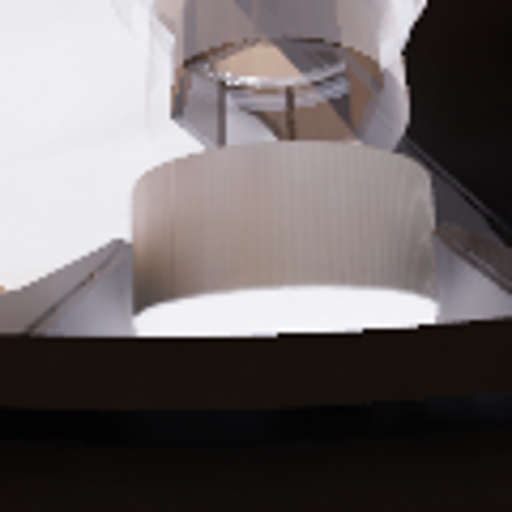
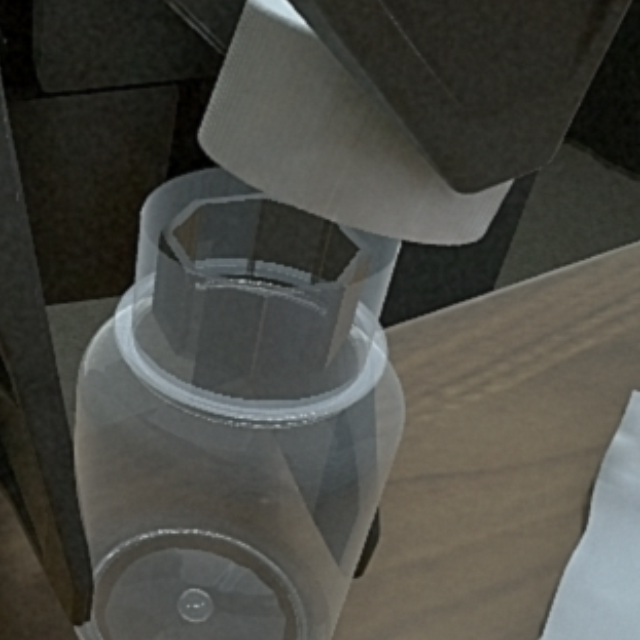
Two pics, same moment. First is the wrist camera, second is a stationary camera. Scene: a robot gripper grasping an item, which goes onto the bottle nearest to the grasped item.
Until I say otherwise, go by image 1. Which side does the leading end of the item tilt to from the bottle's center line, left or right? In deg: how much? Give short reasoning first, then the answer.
Leading end at [280, 193]
10 mm back along its center line: [284, 268]
If it were straight, that would be at [283, 259]
The difference has a component of 0.6 px right
At about 8.42 px/mm, that's 0.6 / 8.42 = 0.1 mm
Its tail end leans asin(0.1 / 10) = 1° that way, so its leading end points left
Answer: left, 1°
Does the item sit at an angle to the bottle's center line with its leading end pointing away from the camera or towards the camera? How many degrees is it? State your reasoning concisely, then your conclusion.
Leading end at [280, 193]
10 mm back along its center line: [284, 268]
If it were straight, that would be at [283, 259]
The difference has a component of 11.5 px away from the camera
At about 4.25 px/mm, that's 11.5 / 4.25 = 2.7 mm
Its tail end leans asin(2.7 / 10) = 16° that way, so its leading end points towards the camera
Answer: towards, 16°
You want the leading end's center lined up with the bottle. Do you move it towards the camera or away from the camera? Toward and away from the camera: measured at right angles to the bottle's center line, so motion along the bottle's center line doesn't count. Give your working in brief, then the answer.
Image 1: leading end at [280, 193], bottle at [275, 105]
Image 2: leading end at [337, 178], bottle at [264, 240]
Let g be the gap along the axis, d the offset away from image 1's camera, and s the offset to the right in image 1
s ≈ 0.2 mm
In image 1 it looks 11.3 mm out along the axis: 0.78 g + 0.63 d = 11.3
In image 2 it looks 7.4 mm across the axis (right is positive): 0.75 d - 0.66 s = 7.4
Solving: g = 6.4 mm, d = 10.0 mm
Answer: towards
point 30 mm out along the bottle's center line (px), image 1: [283, 313]
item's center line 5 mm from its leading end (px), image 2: [354, 141]
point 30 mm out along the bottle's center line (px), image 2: [310, 0]
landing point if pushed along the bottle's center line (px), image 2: [327, 222]
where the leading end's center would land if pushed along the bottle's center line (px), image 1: [279, 153]
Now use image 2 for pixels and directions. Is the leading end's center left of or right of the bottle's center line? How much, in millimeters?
right, 7.2 mm
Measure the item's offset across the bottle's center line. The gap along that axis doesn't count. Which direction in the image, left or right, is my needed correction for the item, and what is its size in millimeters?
Left, 7.2 mm
